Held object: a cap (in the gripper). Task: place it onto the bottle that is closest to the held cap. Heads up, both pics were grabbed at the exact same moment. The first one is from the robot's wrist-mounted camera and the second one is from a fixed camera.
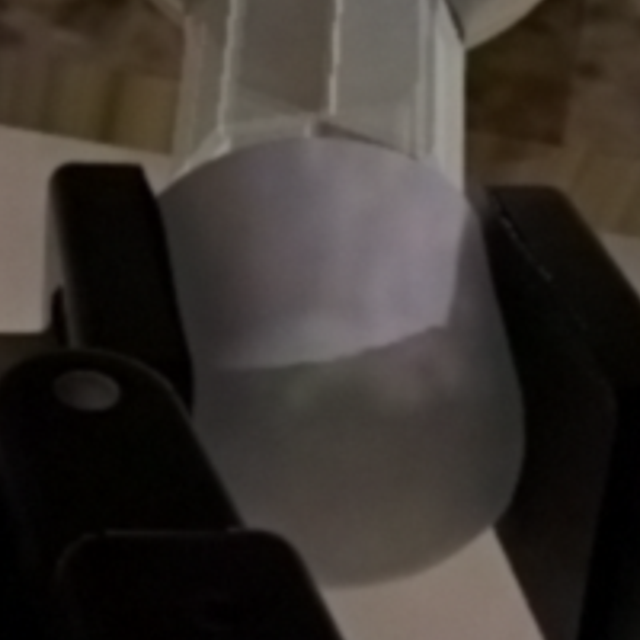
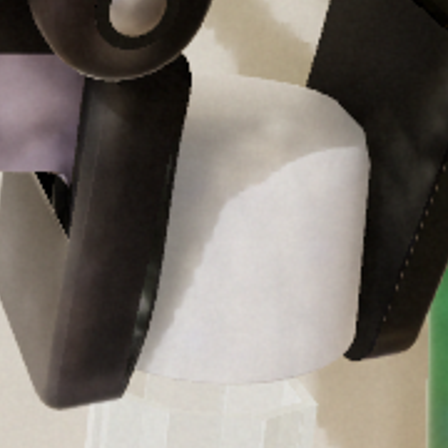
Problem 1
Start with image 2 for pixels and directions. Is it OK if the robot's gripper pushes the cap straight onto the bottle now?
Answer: No. Tilt the cap's back end 2° right and 13° away from the camera, pivoting on its leading end. Then slide it straight on.
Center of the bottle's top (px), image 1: (312, 202)
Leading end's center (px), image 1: (300, 270)
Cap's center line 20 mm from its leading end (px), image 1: (334, 466)
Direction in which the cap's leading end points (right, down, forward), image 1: [0.05, -0.62, 0.79]
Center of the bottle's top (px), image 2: (202, 382)
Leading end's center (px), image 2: (211, 318)
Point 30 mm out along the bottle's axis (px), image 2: (236, 86)
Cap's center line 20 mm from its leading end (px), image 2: (223, 127)
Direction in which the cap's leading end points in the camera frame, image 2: [-0.05, 0.95, 0.31]
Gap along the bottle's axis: 6.5 mm
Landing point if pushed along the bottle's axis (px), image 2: (204, 381)
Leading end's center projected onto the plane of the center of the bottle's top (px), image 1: (305, 205)
